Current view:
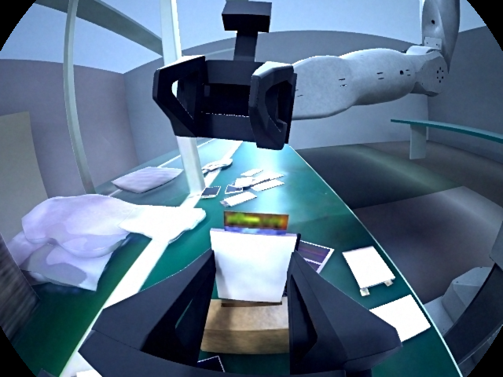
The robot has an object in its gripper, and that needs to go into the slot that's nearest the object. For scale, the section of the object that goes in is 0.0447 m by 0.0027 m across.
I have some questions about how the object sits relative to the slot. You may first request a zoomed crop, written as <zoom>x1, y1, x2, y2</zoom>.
<zoom>170, 190, 350, 370</zoom>
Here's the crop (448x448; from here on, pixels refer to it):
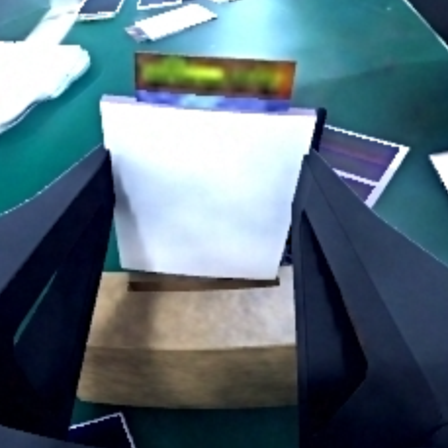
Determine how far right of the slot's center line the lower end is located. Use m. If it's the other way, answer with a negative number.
0.0000
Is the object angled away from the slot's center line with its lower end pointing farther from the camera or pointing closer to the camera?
Farther
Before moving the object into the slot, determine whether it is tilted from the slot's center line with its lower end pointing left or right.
Left
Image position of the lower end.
(198, 272)
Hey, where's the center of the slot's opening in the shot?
(202, 286)
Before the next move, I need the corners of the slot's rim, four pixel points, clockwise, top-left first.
(129, 281), (279, 276), (279, 286), (126, 291)
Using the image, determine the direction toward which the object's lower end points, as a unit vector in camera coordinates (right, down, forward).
[-0.05, 0.90, 0.44]
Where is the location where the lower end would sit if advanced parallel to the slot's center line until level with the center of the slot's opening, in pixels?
(201, 285)
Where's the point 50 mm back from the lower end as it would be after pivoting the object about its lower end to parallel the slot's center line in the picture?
(164, 140)
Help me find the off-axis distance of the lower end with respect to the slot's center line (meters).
0.0004 m
